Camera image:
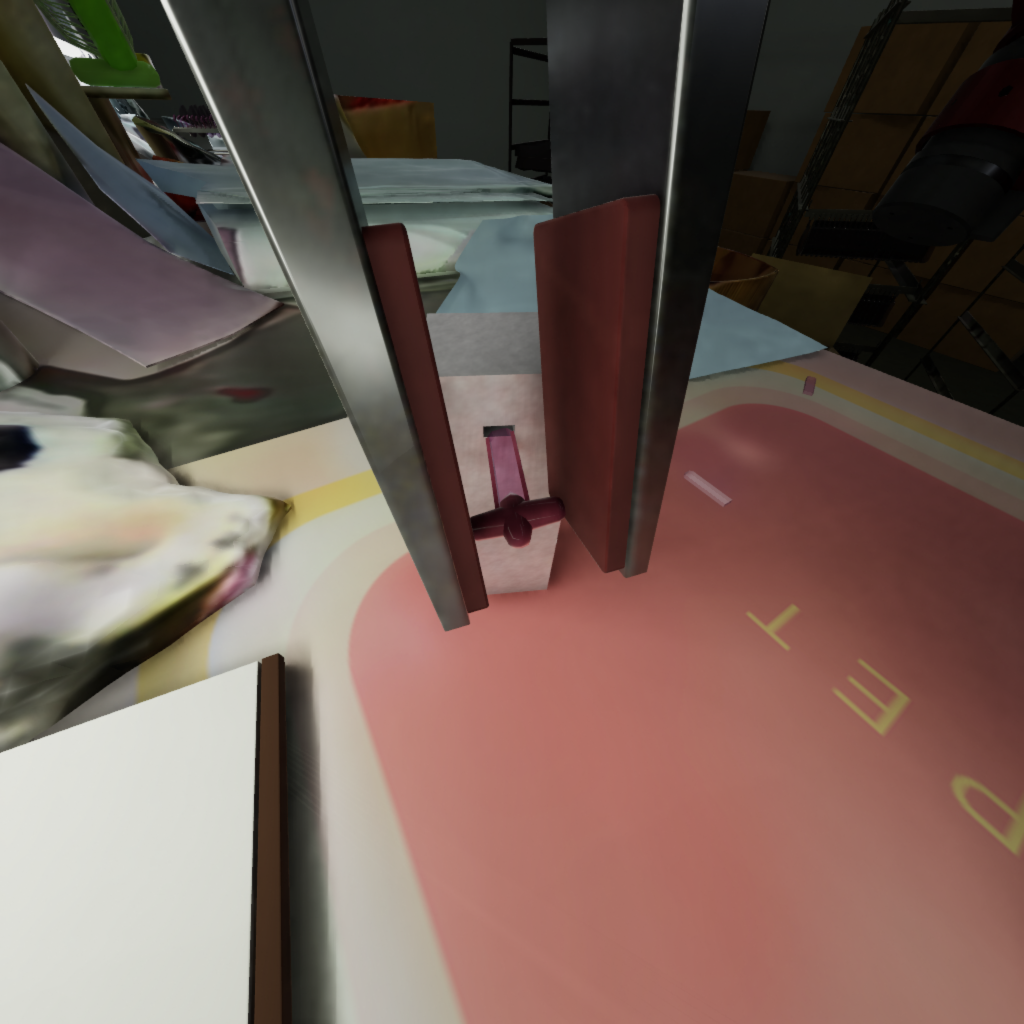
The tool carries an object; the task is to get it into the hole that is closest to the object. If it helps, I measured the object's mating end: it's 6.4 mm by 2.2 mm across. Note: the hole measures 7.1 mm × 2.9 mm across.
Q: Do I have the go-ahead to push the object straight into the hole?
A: Not yet. Turn the object 14 degrees clockwise, as seen from its tail end. Then slide it straight in.
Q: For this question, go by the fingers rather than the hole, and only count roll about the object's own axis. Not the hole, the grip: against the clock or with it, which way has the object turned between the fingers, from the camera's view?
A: against
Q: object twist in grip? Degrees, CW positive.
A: -10°
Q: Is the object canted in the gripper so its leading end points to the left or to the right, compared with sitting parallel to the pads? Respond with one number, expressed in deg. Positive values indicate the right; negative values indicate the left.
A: 9
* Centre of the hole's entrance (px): (499, 431)
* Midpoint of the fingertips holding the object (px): (524, 542)
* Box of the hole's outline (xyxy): [483, 425, 514, 437]
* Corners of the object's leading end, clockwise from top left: (486, 432), (510, 426), (512, 433), (488, 439)
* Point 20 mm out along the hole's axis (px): (508, 494)
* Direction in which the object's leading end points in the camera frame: [-0.13, -0.74, 0.66]
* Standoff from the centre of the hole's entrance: 0.0008 m
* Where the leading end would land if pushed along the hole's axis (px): (499, 430)
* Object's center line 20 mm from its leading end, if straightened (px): (509, 497)
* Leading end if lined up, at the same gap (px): (499, 433)
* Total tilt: 1 degree
